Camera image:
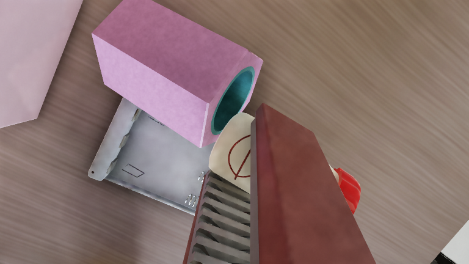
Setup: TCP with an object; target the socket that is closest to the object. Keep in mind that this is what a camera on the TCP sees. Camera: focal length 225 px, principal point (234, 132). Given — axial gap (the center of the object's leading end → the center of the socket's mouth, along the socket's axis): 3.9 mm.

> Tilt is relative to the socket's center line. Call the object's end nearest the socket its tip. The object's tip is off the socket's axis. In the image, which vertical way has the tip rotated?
Down

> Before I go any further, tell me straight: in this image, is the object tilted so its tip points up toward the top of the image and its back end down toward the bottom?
No

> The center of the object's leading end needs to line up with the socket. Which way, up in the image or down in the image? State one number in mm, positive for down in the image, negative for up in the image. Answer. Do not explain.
-12.9

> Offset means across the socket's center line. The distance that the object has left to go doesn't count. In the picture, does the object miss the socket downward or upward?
It misses downward in the picture.

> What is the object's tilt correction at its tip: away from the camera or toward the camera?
The tip needs 5° away from the camera.

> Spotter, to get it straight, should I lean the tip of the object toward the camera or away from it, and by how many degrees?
Away from the camera, 5°
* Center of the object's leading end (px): (223, 138)
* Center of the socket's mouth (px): (234, 102)
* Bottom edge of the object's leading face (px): (208, 166)
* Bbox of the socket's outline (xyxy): [213, 70, 252, 131]
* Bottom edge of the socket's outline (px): (216, 131)
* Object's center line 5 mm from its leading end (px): (235, 145)
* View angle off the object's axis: 80°
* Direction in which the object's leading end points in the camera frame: [-0.86, -0.48, 0.15]
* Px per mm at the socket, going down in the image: 2.8
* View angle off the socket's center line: 73°
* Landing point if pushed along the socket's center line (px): (214, 132)
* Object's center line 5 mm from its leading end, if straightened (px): (235, 146)
